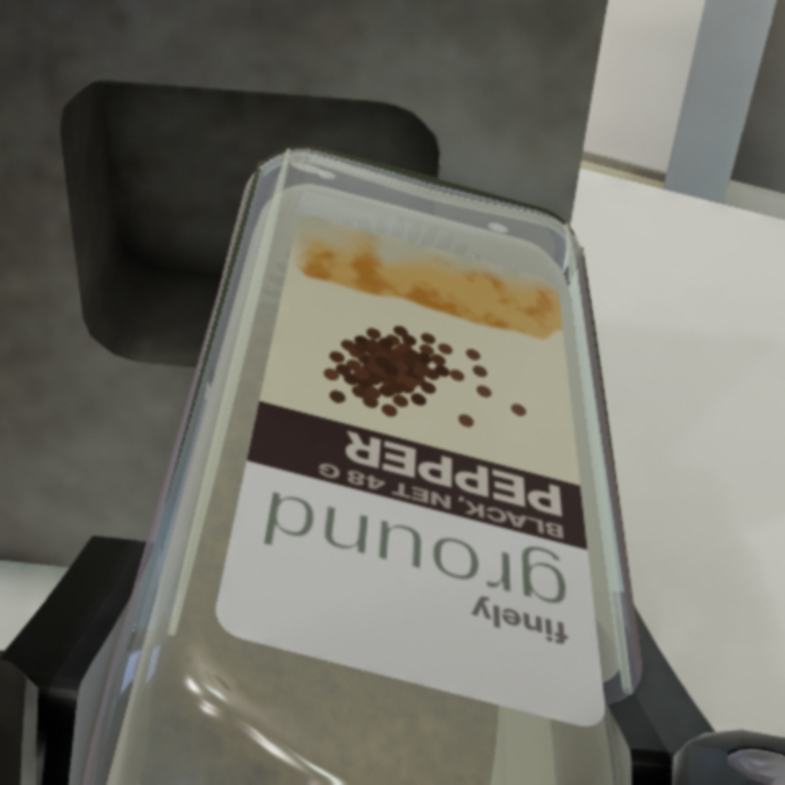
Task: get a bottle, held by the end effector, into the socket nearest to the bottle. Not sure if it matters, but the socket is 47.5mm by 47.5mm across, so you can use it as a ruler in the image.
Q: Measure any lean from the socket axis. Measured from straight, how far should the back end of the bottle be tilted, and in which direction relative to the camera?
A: 7°, away from the camera
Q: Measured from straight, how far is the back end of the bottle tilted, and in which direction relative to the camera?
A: 7°, toward the camera
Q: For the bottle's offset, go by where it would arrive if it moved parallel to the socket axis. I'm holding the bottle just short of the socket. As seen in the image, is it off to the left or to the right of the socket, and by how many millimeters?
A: To the right, 19 mm
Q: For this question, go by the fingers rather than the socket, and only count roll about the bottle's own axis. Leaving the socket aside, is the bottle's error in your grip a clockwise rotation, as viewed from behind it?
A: Yes
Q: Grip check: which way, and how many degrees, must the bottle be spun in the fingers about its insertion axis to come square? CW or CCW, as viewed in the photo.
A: CCW 12°
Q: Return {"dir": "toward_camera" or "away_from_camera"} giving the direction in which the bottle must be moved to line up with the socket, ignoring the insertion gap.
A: {"dir": "toward_camera"}
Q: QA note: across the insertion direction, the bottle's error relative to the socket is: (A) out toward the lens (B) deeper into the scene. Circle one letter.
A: B
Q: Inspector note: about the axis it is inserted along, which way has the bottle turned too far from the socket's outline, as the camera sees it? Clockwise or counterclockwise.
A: clockwise
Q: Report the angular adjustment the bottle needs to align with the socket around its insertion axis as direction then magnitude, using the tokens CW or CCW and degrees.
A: CCW 13
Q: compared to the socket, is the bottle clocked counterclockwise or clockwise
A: clockwise
